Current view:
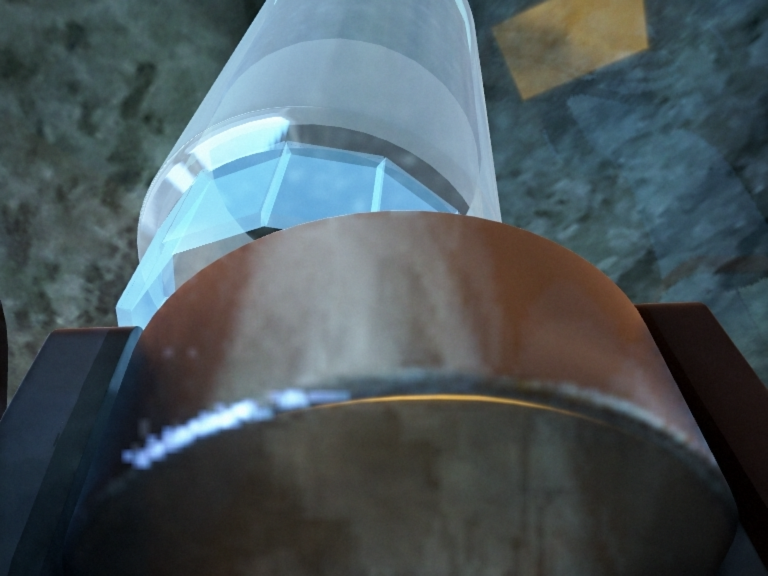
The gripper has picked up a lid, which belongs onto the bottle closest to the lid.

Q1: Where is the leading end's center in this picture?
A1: (393, 425)
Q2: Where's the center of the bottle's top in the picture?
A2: (303, 369)
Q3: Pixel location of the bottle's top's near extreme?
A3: (314, 216)
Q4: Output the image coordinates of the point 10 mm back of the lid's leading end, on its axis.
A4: (400, 535)
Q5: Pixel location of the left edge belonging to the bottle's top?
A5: (117, 344)
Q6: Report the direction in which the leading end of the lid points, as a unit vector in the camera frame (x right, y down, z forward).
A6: [-0.04, -0.63, 0.78]
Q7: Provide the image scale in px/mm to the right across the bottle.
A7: 10.1
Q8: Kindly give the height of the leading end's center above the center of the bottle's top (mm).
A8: 9.9 mm
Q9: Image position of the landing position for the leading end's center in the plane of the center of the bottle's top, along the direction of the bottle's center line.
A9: (398, 341)
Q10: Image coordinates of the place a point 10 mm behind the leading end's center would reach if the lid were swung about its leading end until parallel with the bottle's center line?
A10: (386, 536)
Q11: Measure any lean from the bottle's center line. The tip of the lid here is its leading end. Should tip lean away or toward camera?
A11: toward
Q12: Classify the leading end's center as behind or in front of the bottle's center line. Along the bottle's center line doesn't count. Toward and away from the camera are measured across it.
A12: in front
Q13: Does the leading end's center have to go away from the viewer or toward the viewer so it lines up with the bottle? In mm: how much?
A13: away, 5.5 mm
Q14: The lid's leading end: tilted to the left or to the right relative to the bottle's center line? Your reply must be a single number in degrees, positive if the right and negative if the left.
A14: -5
